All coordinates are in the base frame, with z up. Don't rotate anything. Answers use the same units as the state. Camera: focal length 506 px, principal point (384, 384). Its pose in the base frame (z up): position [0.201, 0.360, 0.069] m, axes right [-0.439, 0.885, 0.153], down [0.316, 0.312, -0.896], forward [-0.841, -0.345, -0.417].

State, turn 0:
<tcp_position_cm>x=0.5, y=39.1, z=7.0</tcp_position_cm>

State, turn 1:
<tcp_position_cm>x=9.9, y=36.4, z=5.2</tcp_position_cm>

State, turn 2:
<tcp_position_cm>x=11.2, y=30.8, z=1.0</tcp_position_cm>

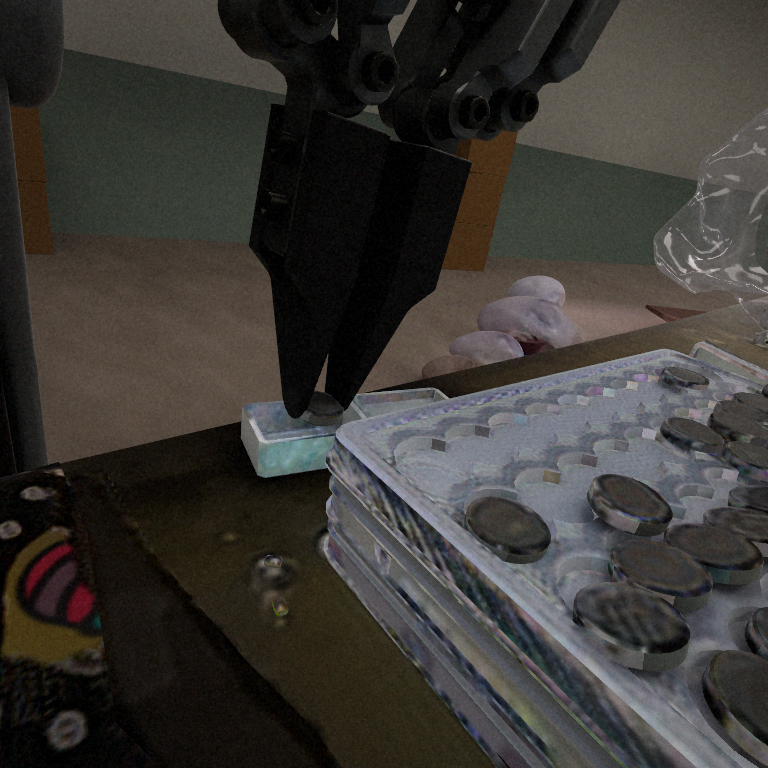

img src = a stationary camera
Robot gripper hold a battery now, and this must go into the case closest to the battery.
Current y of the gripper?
30.8 cm
